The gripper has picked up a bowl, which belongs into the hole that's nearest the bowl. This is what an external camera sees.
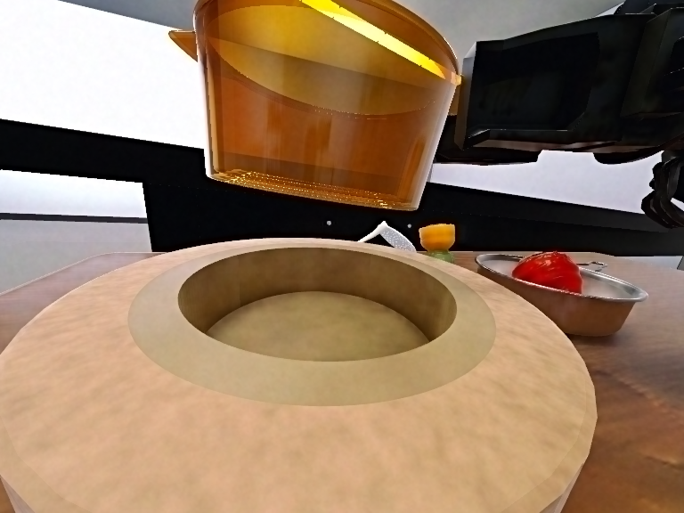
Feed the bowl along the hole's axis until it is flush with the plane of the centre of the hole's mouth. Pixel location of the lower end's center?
x=315, y=257
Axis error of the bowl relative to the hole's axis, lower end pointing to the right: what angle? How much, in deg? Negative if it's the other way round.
-5
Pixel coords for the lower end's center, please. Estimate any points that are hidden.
x=318, y=192
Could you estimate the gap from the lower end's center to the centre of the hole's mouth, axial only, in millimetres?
27 mm
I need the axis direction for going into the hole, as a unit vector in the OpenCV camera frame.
[-0.08, 0.96, 0.27]
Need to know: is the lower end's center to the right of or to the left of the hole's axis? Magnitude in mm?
Left, 4 mm
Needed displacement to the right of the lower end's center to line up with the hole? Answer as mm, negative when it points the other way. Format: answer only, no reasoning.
4
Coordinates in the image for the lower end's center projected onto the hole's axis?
x=329, y=195
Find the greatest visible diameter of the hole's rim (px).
278 px
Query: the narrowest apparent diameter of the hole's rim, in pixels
113 px
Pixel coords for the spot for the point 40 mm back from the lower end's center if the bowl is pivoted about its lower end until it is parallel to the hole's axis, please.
x=323, y=77
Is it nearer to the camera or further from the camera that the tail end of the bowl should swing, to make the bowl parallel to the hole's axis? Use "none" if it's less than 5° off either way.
none
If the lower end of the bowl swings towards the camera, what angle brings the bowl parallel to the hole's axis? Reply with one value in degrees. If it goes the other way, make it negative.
1
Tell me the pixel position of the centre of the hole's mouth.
x=324, y=276
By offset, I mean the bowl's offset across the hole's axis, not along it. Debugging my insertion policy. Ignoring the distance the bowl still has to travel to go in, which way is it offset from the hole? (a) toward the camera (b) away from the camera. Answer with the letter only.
b
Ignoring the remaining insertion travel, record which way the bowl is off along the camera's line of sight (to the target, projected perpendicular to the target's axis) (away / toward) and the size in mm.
Away, 23 mm
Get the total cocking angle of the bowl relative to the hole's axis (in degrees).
5°
